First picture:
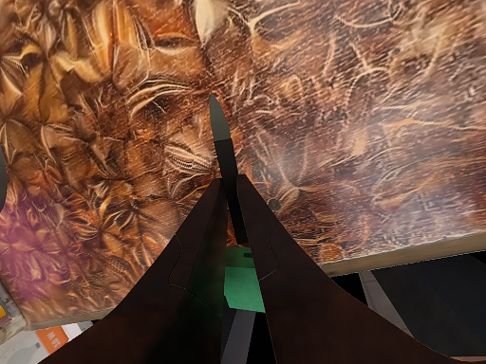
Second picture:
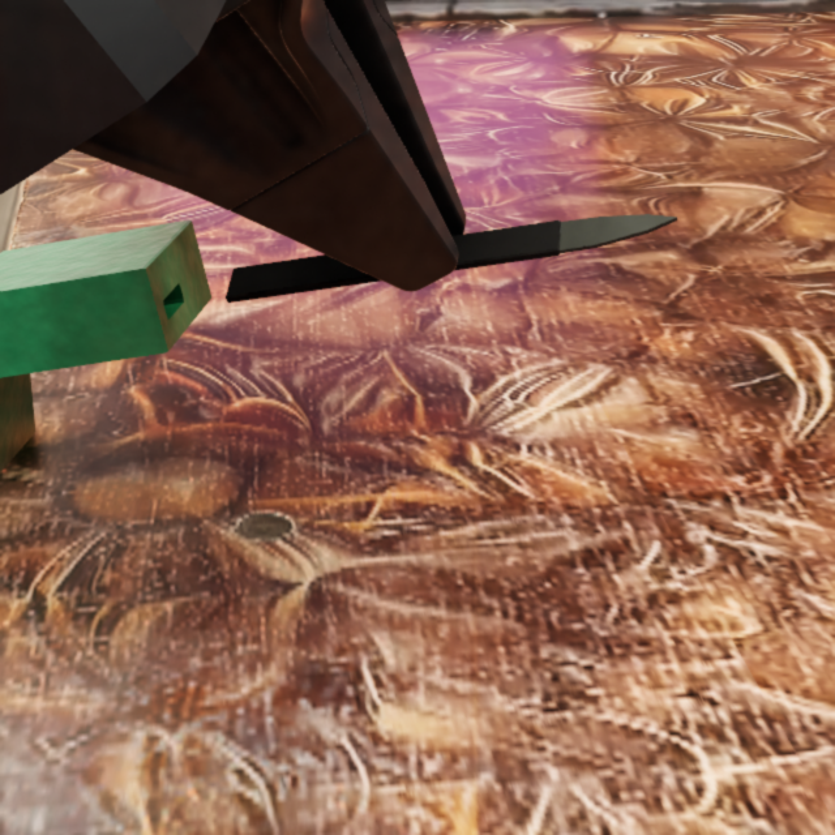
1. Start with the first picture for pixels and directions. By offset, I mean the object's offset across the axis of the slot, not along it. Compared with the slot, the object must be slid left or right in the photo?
Right
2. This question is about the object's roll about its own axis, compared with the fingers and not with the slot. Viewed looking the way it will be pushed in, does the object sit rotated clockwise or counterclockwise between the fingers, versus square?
counterclockwise
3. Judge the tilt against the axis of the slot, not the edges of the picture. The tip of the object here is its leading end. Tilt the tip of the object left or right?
Right
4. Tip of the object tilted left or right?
Left
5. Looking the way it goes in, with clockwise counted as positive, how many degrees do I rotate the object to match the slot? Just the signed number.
+21.0
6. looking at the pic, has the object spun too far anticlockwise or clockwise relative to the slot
anticlockwise
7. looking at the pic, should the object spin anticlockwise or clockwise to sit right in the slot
clockwise
